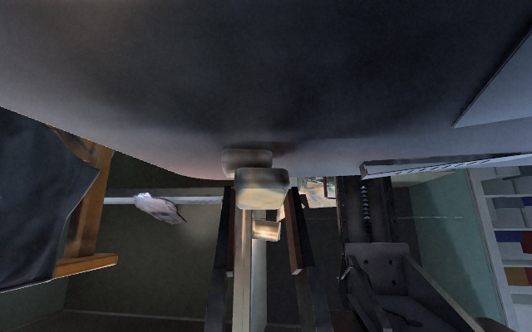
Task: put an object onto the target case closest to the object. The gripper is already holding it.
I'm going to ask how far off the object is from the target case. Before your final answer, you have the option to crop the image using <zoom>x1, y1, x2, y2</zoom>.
<zoom>210, 120, 350, 260</zoom>
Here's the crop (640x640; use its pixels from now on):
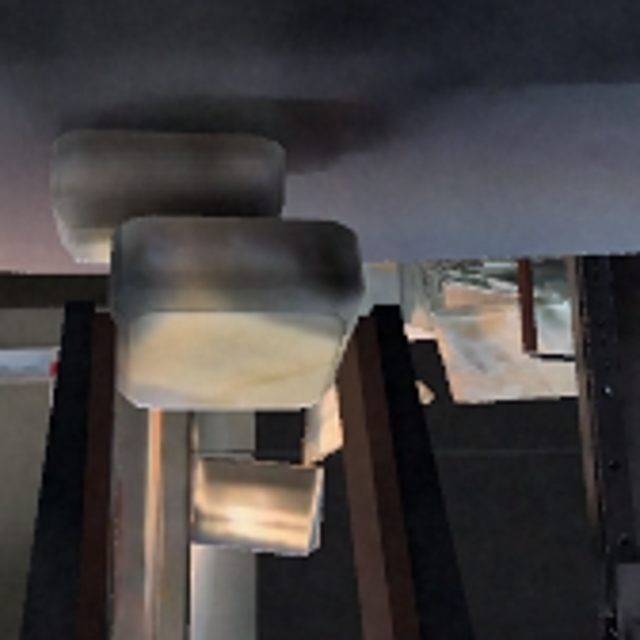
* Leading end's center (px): (229, 282)
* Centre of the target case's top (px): (164, 248)
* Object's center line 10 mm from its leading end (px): (231, 343)
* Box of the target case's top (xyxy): [60, 223, 275, 268]
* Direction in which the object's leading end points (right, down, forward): [-0.05, -0.80, 0.59]
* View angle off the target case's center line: 77.9°
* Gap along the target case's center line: 6.8 mm
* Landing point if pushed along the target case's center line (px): (229, 236)
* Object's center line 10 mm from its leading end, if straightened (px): (229, 351)

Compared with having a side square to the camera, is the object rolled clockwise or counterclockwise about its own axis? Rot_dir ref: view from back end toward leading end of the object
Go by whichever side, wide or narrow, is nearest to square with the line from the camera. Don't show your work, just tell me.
Clockwise

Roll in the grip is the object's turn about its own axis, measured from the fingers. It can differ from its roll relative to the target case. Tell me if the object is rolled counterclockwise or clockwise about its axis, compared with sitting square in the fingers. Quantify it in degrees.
0.4° counterclockwise

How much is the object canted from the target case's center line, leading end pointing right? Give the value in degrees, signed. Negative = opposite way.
-1.1

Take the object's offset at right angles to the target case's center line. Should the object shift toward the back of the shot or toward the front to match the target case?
Toward the back

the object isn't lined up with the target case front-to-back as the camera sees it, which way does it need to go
back, away from the camera

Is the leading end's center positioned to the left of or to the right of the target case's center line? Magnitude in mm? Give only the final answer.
9.7 mm right

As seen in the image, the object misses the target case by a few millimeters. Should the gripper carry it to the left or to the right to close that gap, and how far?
To the left, 9.7 mm

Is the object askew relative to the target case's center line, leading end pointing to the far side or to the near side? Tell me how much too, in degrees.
22.0° to the far side

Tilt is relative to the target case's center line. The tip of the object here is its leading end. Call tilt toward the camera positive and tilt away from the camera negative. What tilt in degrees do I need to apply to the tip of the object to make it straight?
+22.0°
